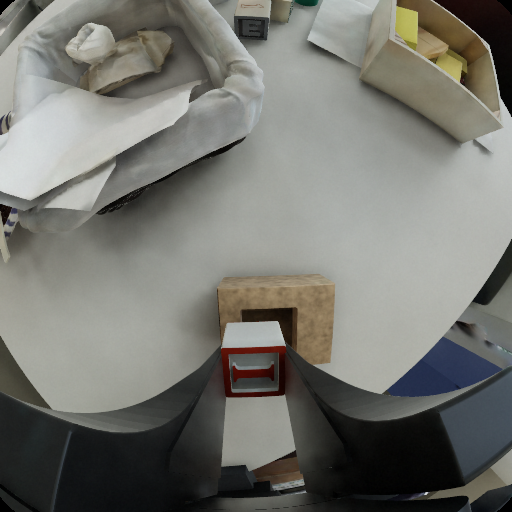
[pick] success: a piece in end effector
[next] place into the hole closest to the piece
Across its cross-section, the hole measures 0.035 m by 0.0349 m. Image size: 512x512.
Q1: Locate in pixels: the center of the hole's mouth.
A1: [269, 334]
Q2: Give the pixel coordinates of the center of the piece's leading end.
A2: [253, 344]
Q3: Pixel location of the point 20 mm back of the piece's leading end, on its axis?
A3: [254, 362]
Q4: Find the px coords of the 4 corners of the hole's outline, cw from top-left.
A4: [239, 309], [297, 307], [296, 357], [242, 359]
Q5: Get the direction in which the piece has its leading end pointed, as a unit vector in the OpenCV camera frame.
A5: [-0.03, -0.11, 0.99]
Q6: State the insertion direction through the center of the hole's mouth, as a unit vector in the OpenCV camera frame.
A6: [-0.02, -0.09, 1.00]
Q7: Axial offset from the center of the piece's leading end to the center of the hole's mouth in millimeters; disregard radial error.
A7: 10.2 mm
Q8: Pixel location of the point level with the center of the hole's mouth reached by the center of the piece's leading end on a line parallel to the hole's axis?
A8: [253, 337]
